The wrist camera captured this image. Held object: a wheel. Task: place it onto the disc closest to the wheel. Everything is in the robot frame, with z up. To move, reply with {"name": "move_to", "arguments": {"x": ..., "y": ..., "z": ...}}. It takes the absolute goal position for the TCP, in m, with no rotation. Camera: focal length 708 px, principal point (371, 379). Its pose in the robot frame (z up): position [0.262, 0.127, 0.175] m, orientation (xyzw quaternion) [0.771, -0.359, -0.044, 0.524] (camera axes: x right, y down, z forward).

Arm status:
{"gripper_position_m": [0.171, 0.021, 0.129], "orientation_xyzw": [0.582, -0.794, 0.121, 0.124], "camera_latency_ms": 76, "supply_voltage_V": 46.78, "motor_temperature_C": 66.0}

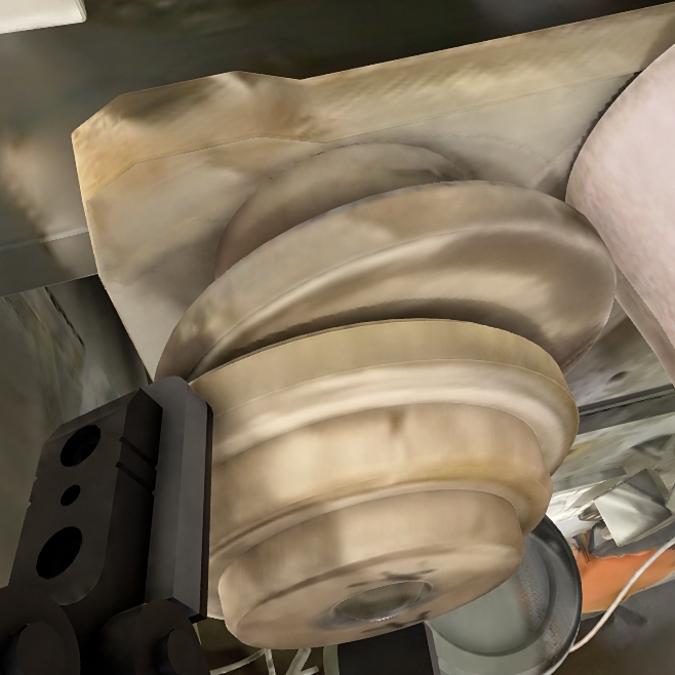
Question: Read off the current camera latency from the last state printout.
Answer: 76 ms

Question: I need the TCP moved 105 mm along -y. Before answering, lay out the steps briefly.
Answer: Now at [0.171, 0.021, 0.129]
Move by [0.000, -0.105, 0.000]
x: 0.171 + 0.000 = 0.171
y: 0.021 - 0.105 = -0.084
z: 0.129 + 0.000 = 0.129
So: {"name": "move_to", "arguments": {"x": 0.171, "y": -0.084, "z": 0.129}}
